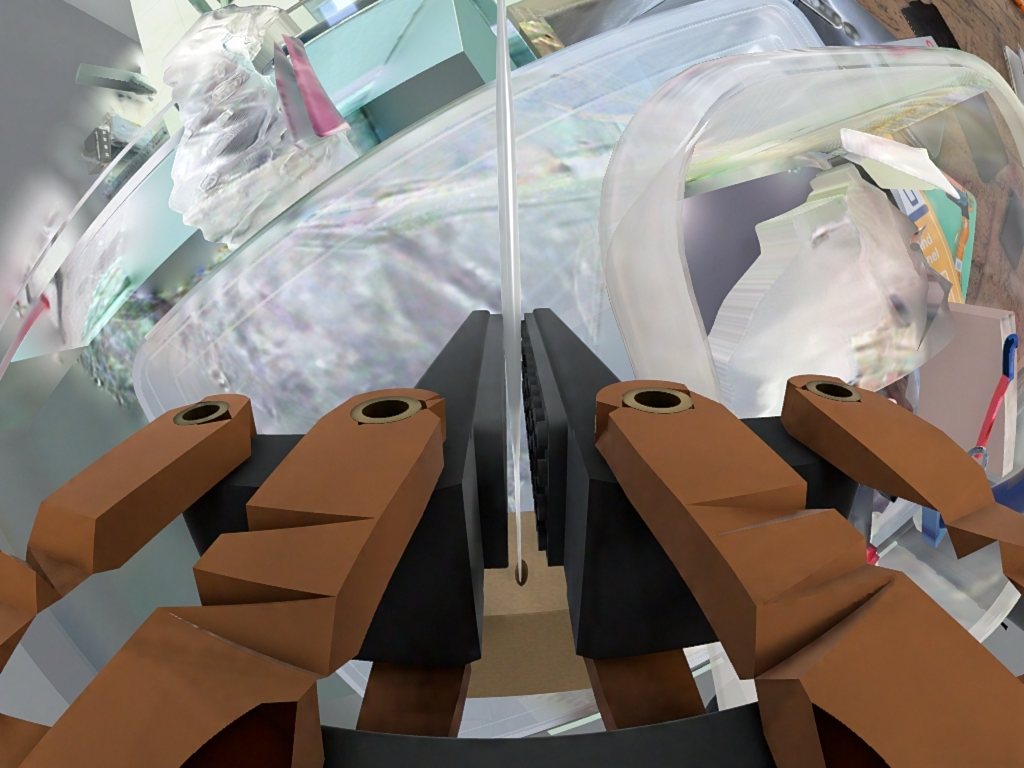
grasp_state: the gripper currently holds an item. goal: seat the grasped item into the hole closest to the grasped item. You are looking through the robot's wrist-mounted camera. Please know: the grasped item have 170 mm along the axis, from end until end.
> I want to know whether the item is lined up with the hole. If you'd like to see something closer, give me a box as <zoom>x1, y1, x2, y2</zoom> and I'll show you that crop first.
<zoom>440, 470, 580, 610</zoom>
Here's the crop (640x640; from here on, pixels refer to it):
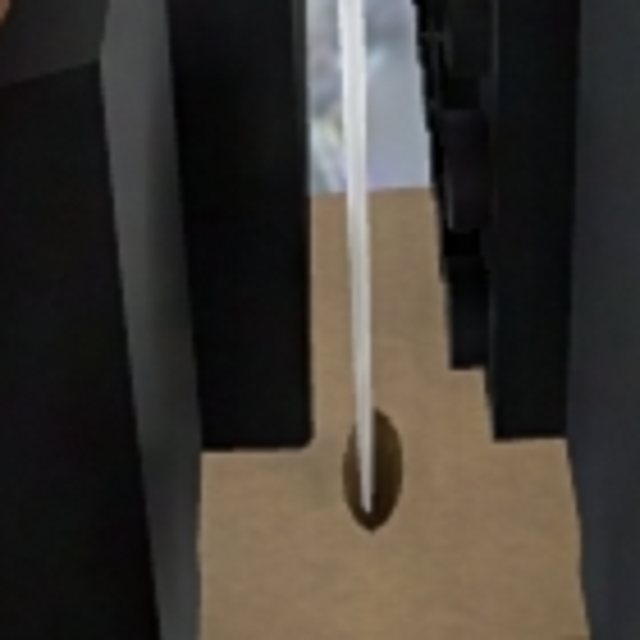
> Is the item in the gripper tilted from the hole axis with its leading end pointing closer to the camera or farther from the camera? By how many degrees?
closer, 18°
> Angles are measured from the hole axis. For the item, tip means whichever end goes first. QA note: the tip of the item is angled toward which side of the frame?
Left
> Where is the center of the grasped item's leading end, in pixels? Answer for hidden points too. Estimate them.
[366, 501]
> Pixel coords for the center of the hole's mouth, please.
[372, 468]
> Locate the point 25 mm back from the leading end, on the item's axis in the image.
[353, 84]
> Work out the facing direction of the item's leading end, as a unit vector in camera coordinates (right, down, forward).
[0.03, 0.99, 0.11]
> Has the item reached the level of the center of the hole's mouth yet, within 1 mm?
yes
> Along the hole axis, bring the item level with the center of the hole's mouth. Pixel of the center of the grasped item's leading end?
[367, 506]
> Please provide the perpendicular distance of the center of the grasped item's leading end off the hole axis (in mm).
3 mm
